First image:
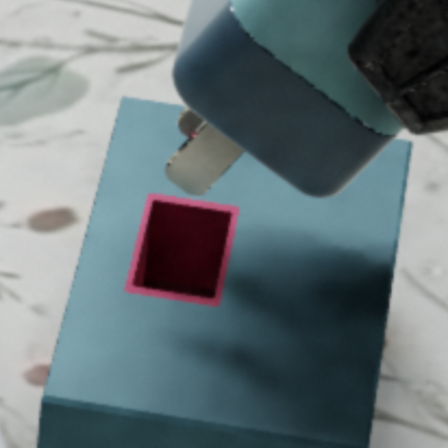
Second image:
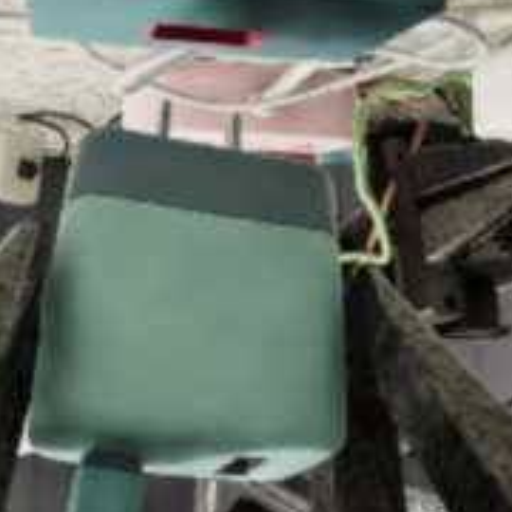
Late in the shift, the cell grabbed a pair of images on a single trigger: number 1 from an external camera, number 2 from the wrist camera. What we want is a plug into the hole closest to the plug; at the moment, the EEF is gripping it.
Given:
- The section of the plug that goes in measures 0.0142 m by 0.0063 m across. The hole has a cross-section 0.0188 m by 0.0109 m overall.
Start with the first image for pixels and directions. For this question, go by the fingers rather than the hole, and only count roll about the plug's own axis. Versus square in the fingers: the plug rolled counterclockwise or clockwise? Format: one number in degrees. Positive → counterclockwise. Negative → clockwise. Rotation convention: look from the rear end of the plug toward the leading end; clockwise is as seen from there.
-3
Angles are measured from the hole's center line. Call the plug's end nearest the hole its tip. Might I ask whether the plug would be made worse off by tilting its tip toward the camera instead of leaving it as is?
Yes
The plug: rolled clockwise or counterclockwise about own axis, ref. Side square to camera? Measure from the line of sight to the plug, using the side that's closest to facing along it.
counterclockwise
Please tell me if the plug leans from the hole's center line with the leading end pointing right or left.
left
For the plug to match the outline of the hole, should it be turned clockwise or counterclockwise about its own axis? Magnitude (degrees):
counterclockwise, 2°
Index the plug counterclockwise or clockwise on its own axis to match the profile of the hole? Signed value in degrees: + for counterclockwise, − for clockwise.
+2
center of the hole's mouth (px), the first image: (182, 248)
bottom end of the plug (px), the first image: (184, 161)
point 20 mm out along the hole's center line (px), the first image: (197, 128)
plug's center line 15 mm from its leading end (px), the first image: (256, 84)
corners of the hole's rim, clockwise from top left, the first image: (152, 199), (232, 212), (214, 299), (131, 285)
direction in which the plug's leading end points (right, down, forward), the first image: [-0.59, 0.61, 0.52]
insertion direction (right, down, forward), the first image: [-0.07, 0.75, 0.66]
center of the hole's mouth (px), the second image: (204, 35)
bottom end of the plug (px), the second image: (198, 113)
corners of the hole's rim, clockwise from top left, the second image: (157, 23), (261, 32), (246, 46), (149, 38)
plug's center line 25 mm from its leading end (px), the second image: (192, 232)
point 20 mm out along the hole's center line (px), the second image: (199, 144)
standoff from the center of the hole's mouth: 14.2 mm
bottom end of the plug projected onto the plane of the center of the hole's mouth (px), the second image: (201, 37)
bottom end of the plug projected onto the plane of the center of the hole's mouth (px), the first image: (174, 246)
